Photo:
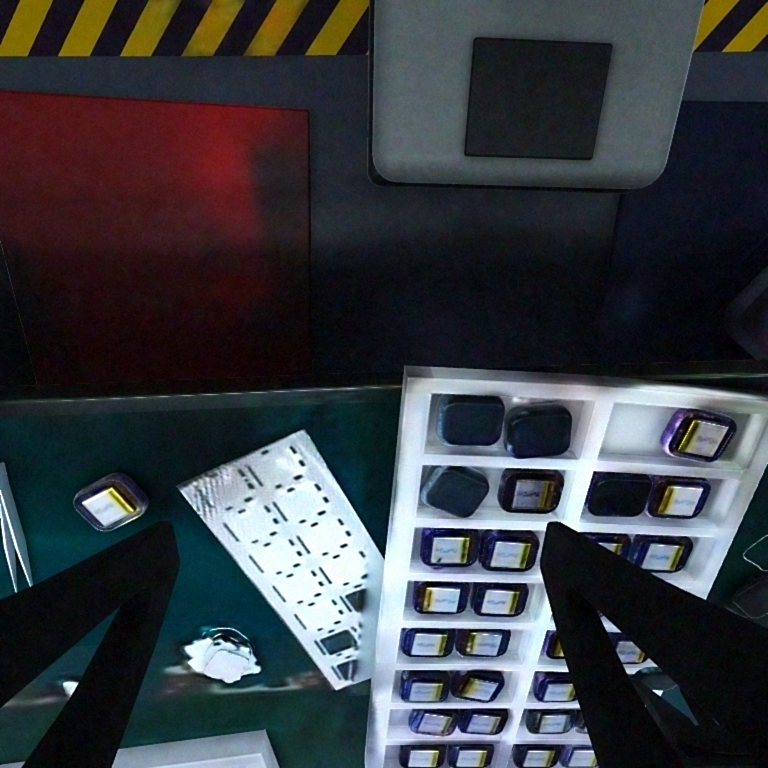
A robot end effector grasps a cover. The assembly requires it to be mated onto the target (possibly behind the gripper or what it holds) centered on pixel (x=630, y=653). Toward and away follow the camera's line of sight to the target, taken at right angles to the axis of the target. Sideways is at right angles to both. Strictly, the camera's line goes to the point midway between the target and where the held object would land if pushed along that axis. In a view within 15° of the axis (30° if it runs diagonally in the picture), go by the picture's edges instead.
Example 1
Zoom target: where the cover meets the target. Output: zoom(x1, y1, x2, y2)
zoom(590, 580, 730, 720)
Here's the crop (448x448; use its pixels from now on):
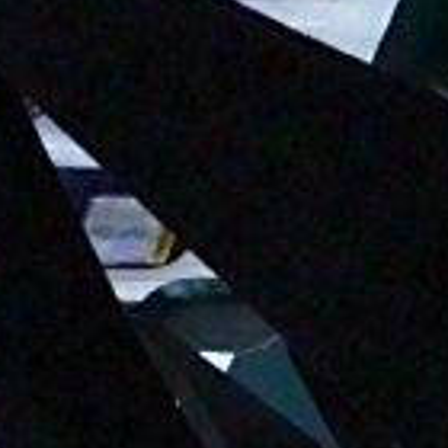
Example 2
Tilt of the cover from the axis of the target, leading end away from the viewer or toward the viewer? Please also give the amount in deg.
11° toward
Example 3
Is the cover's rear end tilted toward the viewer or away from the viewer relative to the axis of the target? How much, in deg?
11° away
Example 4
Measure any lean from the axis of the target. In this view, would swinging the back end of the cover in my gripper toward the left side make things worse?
Yes
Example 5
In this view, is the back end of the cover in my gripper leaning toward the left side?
Yes
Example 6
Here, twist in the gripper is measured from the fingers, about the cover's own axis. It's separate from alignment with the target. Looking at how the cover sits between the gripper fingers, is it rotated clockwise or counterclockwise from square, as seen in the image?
Clockwise
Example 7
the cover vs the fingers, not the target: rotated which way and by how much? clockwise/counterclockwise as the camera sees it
clockwise, 8°
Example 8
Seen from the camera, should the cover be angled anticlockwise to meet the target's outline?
Yes
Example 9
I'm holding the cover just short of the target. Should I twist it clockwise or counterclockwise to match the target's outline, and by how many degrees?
Counterclockwise, 8 degrees.
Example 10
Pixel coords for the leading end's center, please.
(211, 310)
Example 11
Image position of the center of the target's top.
(129, 234)
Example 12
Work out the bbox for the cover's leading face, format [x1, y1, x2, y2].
[96, 274, 330, 344]
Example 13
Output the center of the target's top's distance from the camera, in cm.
53.6 cm
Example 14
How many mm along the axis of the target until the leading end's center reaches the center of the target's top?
27.4 mm
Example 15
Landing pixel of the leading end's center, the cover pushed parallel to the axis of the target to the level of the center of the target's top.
(154, 216)
